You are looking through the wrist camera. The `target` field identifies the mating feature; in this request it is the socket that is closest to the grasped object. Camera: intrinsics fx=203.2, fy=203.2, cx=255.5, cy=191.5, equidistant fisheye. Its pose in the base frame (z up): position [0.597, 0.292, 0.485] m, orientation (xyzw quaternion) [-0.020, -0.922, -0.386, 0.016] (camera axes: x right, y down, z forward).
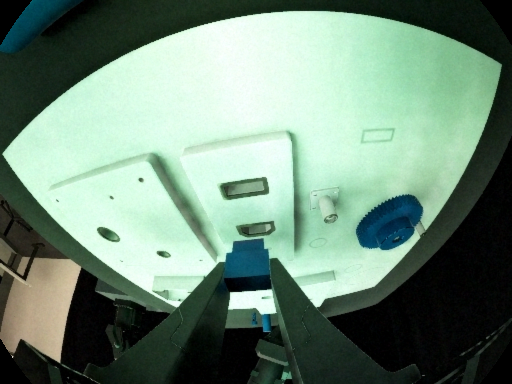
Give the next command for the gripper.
Tilt the grasped object's back end 17.1 deg further from the camera, pivoting on its leading end. Move the grasped object 4.3 mm to the right and 9.7 mm further from the camera. Then push it straight in.
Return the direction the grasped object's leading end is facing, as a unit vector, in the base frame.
[-0.03, 0.29, -0.96]
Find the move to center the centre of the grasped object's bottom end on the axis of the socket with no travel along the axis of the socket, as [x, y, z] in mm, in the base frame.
[-4.2, 9.8, 0.0]
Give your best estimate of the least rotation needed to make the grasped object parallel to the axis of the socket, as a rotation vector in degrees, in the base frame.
[-17, -2, 0]
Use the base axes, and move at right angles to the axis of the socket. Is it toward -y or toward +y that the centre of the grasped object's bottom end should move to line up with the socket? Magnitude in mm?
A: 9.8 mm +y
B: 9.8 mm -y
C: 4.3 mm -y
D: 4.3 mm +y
A
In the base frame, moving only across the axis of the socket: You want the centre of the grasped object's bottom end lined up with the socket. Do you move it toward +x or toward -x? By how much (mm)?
4.2 mm -x
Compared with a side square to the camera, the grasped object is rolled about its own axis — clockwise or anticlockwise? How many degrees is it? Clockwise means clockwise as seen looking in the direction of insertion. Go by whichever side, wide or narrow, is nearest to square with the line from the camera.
10.7 deg anticlockwise
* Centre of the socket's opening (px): [256, 230]
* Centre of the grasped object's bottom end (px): [249, 244]
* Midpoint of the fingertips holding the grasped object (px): [252, 263]
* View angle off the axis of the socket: 56.2 deg
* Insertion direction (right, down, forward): [-0.05, -0.71, 0.70]
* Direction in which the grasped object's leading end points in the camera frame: [-0.01, -0.47, 0.88]
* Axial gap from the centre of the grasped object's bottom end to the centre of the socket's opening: 16.1 mm
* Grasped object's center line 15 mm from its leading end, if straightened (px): [250, 269]
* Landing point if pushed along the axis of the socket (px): [248, 221]
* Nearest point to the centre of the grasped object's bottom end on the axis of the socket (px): [257, 252]
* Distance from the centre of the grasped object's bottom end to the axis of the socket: 10.6 mm
